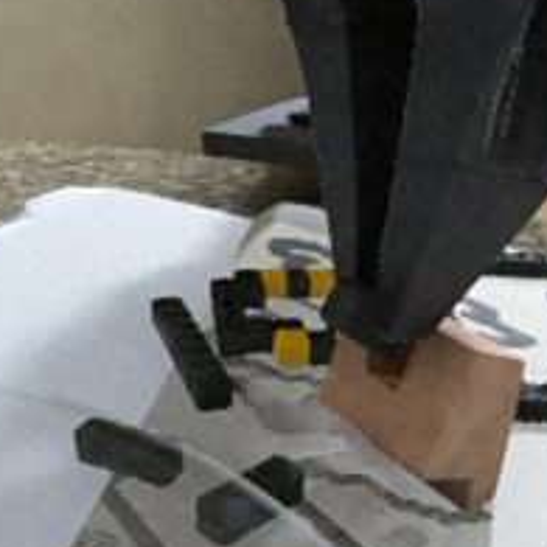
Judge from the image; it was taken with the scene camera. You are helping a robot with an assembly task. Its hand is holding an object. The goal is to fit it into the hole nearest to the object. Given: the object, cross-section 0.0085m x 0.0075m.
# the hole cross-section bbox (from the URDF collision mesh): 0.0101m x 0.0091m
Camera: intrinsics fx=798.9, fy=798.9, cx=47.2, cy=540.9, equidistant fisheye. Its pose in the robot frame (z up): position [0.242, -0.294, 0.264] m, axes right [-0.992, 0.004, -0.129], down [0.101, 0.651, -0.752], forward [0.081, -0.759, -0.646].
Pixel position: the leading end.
(390, 334)
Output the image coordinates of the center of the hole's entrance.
(388, 356)
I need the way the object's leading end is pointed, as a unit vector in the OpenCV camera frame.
[0.82, 0.16, 0.55]
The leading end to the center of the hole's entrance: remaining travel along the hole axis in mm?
2.3 mm
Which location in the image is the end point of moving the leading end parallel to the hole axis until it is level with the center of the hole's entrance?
(398, 336)
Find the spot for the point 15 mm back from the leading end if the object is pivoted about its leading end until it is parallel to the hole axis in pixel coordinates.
(335, 325)
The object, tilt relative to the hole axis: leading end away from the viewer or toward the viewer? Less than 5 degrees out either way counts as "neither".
neither
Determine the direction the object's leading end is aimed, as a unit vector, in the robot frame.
[-0.75, -0.31, -0.58]
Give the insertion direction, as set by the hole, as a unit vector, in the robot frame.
[-0.84, -0.41, -0.36]
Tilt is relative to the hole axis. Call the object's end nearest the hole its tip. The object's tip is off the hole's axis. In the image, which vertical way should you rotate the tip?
Up
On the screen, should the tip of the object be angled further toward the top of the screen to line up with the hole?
Yes
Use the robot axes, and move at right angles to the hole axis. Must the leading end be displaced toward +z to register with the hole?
no
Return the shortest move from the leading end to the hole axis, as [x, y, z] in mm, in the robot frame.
[1.5, 0.2, -3.8]
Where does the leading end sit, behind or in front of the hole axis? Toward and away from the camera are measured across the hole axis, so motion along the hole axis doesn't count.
in front
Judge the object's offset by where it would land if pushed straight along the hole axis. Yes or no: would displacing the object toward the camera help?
No
